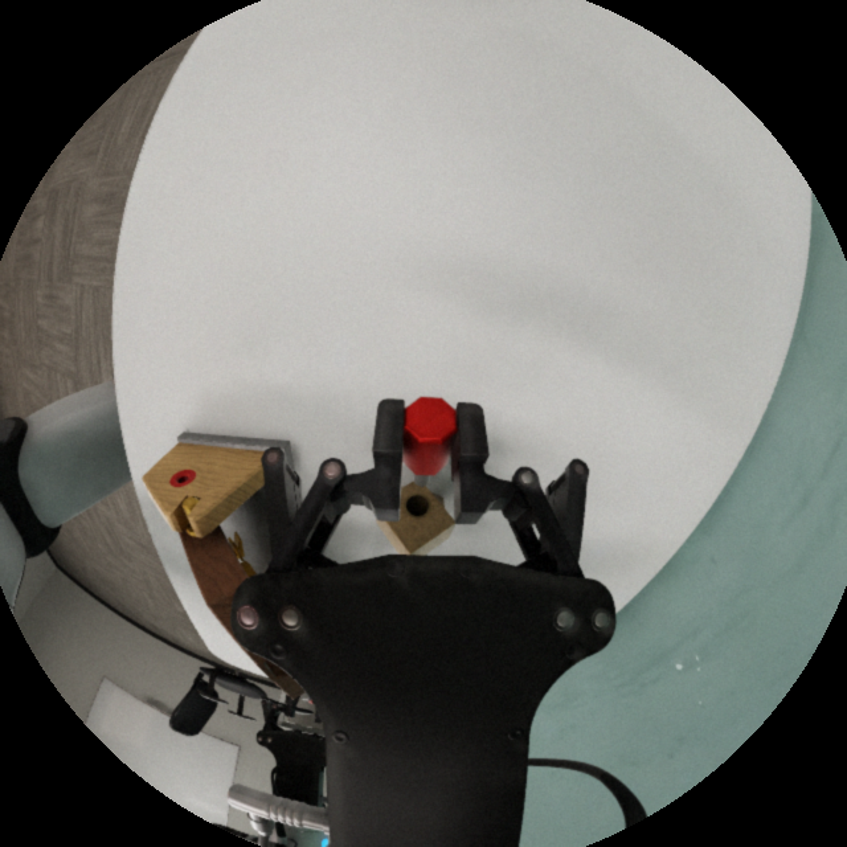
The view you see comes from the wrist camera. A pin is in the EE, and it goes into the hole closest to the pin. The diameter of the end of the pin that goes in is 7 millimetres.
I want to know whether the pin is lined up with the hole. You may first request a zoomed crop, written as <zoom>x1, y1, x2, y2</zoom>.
<zoom>350, 400, 490, 540</zoom>
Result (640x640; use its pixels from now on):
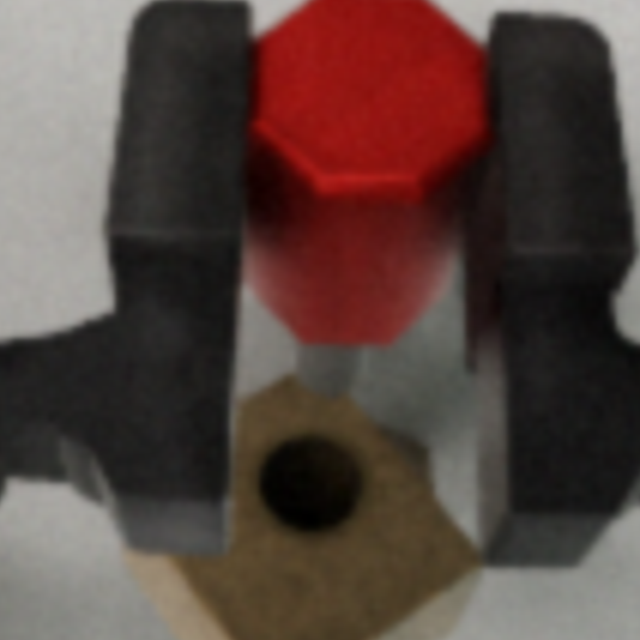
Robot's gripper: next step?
Tilt the pin's back end 9° farther from the camera, pivoting on its leading end. Then guide it straight in.
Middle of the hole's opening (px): (311, 482)
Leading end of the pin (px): (328, 366)
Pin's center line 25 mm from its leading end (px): (344, 267)
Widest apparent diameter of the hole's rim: 105 px
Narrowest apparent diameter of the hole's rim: 95 px
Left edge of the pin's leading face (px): (293, 361)
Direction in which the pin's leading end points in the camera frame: [-0.06, 0.49, 0.87]
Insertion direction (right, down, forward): [-0.08, 0.62, 0.78]
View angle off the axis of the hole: 24°
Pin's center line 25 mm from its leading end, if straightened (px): (350, 223)
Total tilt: 9°
